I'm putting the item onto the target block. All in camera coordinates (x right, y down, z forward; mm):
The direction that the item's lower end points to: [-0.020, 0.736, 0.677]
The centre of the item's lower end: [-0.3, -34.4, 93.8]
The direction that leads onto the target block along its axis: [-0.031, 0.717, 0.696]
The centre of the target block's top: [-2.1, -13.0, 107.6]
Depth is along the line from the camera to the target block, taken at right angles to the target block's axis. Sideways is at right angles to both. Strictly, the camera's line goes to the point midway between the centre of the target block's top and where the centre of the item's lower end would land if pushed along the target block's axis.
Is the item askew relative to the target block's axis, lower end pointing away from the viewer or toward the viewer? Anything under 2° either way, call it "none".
none

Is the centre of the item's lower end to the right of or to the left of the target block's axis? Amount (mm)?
1.0 mm right

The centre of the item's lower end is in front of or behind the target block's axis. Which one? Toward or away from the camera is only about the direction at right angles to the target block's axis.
Behind

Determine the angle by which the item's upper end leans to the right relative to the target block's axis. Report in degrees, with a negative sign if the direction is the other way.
-0.6
